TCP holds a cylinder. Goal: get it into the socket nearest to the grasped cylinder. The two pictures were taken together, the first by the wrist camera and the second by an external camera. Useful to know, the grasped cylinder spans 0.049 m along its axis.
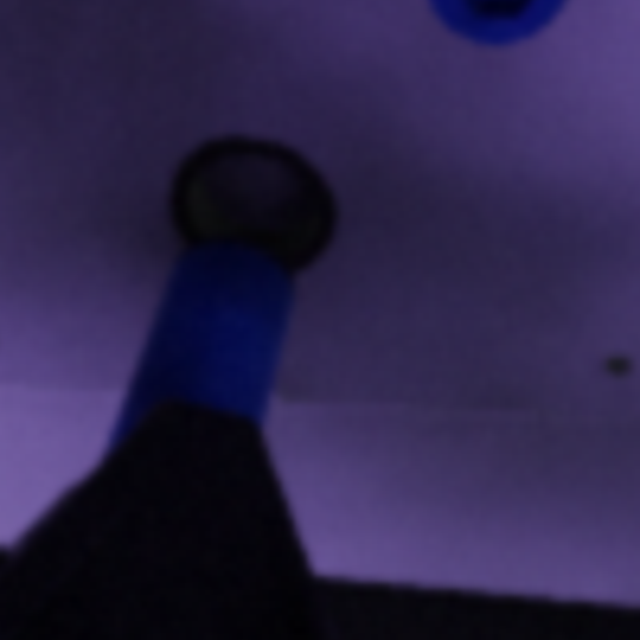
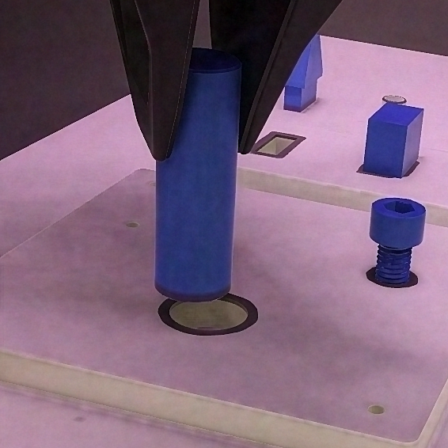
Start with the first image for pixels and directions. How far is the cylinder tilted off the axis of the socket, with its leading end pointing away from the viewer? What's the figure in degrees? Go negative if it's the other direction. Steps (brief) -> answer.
Leading end at (233, 284)
20 mm back along its center line: (200, 389)
If it were straight, that would be at (197, 386)
The difference has a component of 1.2 px away from the viewer
At about 6.21 px/mm, that's 1.2 / 6.21 = 0.2 mm
Its tail end leans asin(0.2 / 20) = 1° that way, so its leading end points toward the viewer
Answer: -1

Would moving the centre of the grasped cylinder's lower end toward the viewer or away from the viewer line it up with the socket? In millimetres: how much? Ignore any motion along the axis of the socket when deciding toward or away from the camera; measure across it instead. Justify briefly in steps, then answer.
The first image: leading end at (233, 284), socket at (252, 211)
The second image: leading end at (192, 286), socket at (208, 312)
Let g be the gap along the axis, d the offset away from the first image's camera, and s the offset to the right in the first image
s ≈ 0.9 mm
In the first image it looks 9.5 mm out along the axis: 0.58 g + 0.81 d = 9.5
In the second image it looks 5.4 mm out along the axis: 0.89 g - 0.31 d - 0.32 s = 5.4
Solving: g = 8.4 mm, d = 5.7 mm
Answer: Toward, 5.7 mm
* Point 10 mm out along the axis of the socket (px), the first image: (236, 256)
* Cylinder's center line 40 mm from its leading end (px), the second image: (198, 105)
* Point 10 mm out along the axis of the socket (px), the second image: (210, 271)
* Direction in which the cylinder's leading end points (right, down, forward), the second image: [-0.12, 0.87, 0.47]
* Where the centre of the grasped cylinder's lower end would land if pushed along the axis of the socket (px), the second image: (192, 321)
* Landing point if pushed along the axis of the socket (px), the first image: (246, 247)
